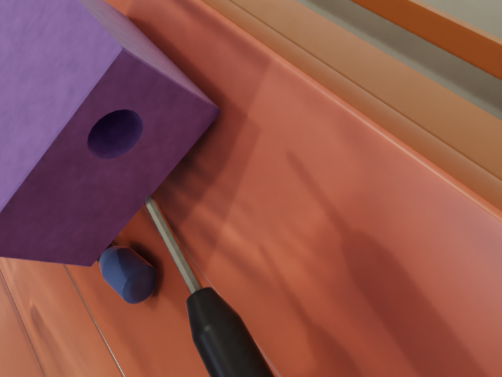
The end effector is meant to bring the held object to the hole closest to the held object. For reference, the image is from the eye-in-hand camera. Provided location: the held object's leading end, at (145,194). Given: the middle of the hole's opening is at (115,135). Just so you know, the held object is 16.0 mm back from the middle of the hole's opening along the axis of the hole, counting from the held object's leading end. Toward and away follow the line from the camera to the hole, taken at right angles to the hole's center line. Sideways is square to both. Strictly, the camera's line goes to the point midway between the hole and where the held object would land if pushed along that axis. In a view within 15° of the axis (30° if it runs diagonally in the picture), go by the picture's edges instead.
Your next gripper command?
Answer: Tilt the held object's rear end 7 degrees right and 8 degrees towards the camera, pivoting on its leading end. Shift the held object 0.002 m right and 0.002 m towards the camera. Then guide it straight in.
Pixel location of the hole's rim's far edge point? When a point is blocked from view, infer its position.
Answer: (127,151)
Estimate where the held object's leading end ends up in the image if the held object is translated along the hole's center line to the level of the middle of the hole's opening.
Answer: (110,146)
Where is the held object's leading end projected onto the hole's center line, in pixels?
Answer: (151,183)
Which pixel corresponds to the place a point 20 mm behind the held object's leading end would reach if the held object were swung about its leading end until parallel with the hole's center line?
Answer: (200,270)
